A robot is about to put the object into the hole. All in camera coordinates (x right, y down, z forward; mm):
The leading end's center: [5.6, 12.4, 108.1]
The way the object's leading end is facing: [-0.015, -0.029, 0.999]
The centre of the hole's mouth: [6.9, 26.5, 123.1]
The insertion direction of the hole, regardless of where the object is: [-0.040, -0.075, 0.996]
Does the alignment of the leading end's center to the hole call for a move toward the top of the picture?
no
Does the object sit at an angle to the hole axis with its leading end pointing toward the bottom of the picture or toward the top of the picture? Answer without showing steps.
down
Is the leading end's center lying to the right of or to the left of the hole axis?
left
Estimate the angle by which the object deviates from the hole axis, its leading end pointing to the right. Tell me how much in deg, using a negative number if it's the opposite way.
1
